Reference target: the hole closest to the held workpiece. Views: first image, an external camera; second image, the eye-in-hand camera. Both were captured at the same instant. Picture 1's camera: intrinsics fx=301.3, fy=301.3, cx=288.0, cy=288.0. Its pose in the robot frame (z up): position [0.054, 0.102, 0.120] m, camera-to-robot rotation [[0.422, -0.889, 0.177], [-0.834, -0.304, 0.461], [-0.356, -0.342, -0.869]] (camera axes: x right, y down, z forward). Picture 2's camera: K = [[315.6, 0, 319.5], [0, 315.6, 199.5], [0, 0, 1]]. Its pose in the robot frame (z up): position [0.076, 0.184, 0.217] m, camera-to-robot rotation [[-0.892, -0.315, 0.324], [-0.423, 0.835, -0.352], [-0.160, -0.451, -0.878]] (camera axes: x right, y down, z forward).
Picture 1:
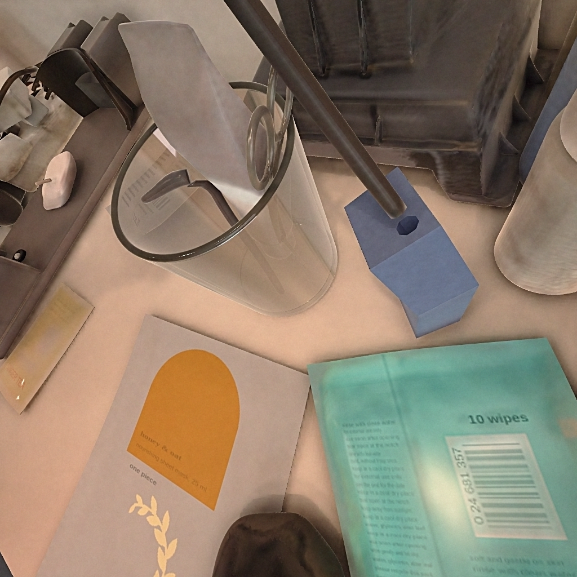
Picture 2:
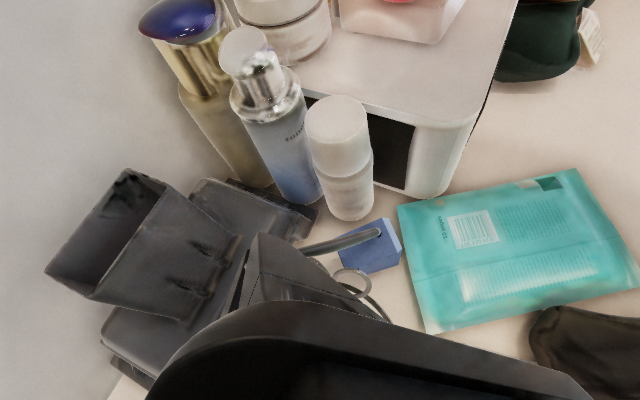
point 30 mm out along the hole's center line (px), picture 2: (367, 234)
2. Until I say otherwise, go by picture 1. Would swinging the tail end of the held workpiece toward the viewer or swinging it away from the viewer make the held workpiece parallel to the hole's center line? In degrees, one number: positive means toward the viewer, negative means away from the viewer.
11.7
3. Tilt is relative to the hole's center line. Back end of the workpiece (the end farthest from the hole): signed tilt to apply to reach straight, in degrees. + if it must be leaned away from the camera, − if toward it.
-11.7°
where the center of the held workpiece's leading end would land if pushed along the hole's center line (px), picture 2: (378, 231)
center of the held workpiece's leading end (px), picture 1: (398, 211)
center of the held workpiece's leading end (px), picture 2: (376, 231)
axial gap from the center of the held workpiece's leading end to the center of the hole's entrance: 8.2 mm
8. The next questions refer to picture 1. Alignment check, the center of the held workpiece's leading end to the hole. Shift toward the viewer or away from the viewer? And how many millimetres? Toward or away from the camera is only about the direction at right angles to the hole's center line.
1.7 mm away
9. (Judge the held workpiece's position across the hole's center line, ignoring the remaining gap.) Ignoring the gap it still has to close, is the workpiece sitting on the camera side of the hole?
Yes
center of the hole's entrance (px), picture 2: (375, 233)
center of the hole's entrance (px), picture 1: (407, 225)
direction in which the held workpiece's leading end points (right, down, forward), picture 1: [0.67, 0.58, 0.46]
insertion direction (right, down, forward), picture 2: [0.32, 0.07, 0.95]
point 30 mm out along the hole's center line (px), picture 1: (352, 153)
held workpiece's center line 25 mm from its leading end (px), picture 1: (345, 137)
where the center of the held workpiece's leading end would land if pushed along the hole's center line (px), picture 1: (410, 228)
